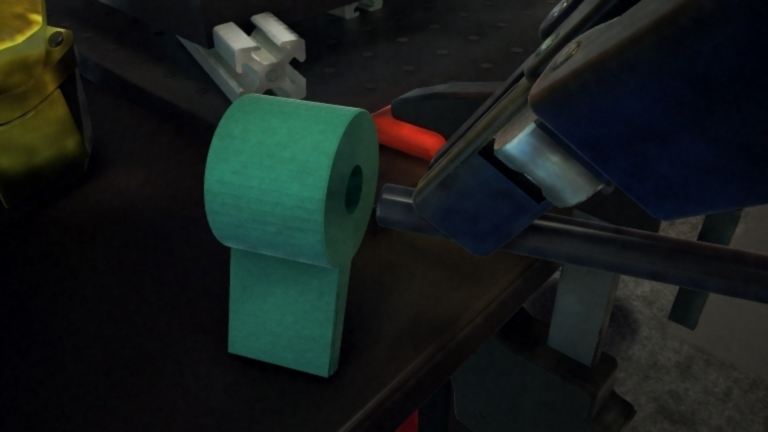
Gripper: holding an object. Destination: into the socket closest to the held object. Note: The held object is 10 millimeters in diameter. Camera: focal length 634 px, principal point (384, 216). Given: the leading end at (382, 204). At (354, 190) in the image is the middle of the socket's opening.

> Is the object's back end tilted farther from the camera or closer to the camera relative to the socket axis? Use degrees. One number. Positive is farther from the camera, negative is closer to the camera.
1
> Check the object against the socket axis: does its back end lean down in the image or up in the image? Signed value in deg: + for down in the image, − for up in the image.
1
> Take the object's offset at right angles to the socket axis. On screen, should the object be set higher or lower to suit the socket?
higher
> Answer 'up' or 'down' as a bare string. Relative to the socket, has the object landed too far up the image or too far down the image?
down
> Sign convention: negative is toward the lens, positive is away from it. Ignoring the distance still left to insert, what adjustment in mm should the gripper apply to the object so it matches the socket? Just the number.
1
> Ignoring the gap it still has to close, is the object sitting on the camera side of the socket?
Yes
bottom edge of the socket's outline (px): (349, 215)
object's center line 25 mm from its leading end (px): (489, 225)
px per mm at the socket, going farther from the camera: 1.3
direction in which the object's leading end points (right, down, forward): [-0.95, -0.19, 0.23]
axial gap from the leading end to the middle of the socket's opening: 8 mm
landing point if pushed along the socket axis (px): (350, 198)
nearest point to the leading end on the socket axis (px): (385, 195)
